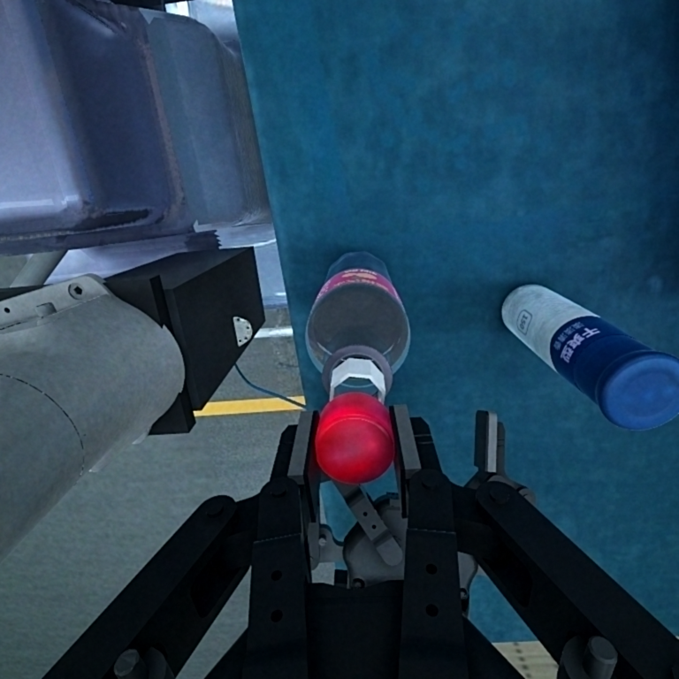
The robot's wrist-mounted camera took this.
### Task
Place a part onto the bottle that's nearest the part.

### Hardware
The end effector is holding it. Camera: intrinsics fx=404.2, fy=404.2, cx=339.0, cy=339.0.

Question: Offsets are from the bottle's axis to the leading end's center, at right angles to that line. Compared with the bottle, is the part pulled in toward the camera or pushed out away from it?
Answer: Pushed out
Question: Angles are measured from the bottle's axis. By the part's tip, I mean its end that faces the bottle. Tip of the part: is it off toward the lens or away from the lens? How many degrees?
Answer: Away from the lens, 5°
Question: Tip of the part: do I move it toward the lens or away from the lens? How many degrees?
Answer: Toward the lens, 5°
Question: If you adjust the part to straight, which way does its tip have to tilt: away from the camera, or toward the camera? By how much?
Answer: Toward the camera, 5 degrees
